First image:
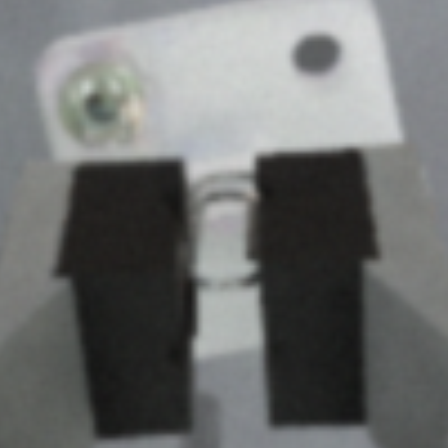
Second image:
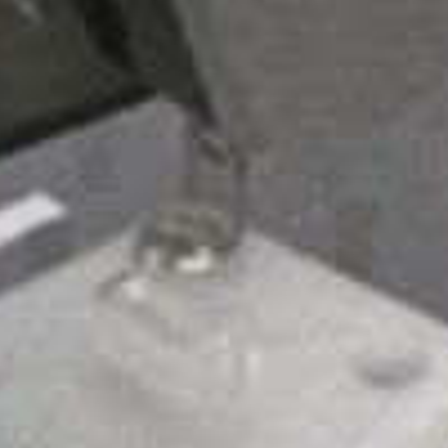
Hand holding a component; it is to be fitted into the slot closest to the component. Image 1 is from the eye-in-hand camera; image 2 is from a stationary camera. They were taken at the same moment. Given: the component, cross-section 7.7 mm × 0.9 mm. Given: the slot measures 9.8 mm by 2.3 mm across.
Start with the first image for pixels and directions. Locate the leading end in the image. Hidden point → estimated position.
(229, 174)
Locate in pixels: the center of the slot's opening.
(231, 204)
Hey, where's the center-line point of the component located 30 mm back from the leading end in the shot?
(220, 268)
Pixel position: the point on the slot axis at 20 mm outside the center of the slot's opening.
(228, 281)
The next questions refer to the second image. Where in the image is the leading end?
(213, 253)
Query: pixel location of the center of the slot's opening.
(168, 304)
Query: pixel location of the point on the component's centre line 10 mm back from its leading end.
(215, 136)
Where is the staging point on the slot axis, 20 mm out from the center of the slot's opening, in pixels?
(151, 65)
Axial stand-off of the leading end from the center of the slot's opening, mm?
3.1 mm
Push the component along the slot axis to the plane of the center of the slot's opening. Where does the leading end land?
(215, 285)
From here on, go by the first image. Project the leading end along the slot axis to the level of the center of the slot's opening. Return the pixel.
(230, 165)
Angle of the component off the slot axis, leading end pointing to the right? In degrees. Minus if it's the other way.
1
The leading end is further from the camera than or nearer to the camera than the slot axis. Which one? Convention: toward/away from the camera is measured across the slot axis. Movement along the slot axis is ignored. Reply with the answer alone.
nearer
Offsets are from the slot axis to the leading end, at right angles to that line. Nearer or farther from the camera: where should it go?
farther
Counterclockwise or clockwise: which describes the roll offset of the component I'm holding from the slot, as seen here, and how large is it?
Clockwise, 9°.
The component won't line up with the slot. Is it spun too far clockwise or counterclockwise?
It's spun 9° too far clockwise.
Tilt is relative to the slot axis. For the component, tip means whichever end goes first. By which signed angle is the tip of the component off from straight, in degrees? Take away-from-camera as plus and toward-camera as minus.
+5°
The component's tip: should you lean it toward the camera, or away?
toward
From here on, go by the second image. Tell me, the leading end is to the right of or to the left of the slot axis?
right
